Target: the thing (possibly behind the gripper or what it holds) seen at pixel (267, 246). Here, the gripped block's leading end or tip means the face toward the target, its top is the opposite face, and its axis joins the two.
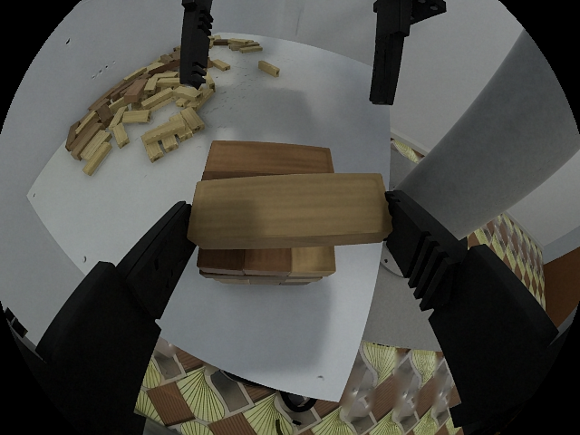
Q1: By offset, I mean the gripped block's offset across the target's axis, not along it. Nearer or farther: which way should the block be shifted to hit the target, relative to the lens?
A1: Nearer
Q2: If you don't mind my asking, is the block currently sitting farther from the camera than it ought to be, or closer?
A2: farther
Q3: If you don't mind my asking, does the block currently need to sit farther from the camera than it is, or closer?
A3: closer
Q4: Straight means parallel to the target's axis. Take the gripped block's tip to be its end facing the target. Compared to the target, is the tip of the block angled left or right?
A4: Right.
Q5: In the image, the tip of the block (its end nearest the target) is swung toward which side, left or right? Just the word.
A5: right
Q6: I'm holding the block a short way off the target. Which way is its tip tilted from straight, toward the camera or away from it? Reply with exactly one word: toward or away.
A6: away
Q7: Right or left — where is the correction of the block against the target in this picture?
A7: Left
